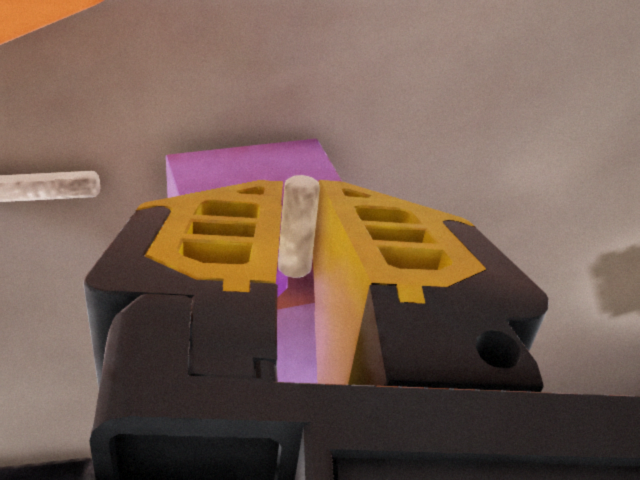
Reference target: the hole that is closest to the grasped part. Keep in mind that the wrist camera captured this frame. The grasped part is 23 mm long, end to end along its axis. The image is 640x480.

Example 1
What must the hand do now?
Swing the grasped part's tail end 12° toward the camera, pivoting on its leading end. Shift the grasped part 0.73 cm left. Then slide it straight in.
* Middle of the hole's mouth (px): [261, 280]
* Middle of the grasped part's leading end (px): [294, 271]
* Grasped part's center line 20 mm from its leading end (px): [301, 193]
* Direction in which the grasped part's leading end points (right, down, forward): [-0.10, 0.87, 0.49]
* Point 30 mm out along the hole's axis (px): [268, 177]
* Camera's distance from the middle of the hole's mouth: 17.0 cm
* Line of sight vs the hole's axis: 45°
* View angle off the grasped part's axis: 58°
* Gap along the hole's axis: 0.44 cm
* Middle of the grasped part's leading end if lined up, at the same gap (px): [262, 266]
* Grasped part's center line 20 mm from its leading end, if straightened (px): [301, 203]
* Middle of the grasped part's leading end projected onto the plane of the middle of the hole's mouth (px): [292, 284]
